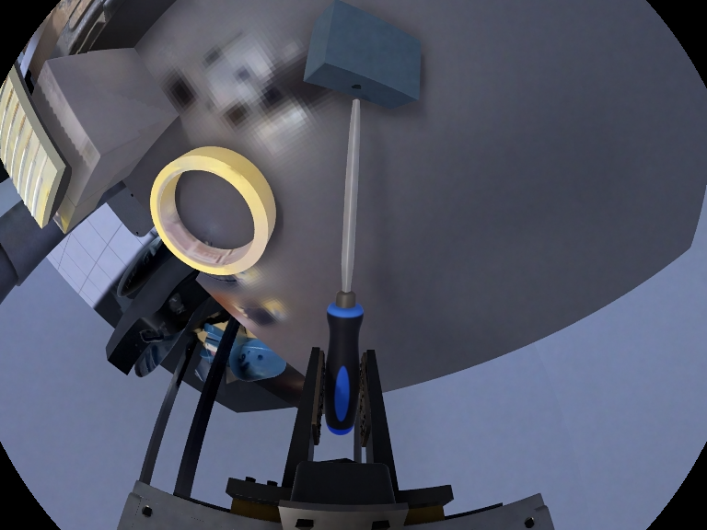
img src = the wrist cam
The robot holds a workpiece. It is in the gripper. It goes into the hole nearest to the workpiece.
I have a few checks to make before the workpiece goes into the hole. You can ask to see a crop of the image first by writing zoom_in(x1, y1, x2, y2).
zoom_in(320, 60, 420, 160)
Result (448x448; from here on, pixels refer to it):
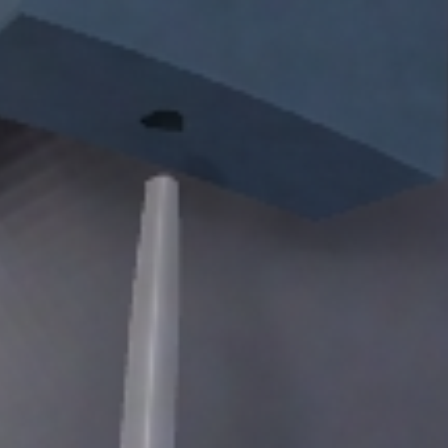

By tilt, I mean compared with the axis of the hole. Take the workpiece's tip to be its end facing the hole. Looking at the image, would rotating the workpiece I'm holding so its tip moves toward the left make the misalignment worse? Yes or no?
Yes
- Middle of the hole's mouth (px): [168, 122]
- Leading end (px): [161, 181]
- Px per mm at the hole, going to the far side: 4.0
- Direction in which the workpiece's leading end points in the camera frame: [0.05, -0.98, -0.19]
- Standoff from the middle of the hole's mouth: 7 mm
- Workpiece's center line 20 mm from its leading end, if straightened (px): [144, 350]
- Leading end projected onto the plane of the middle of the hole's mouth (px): [167, 129]
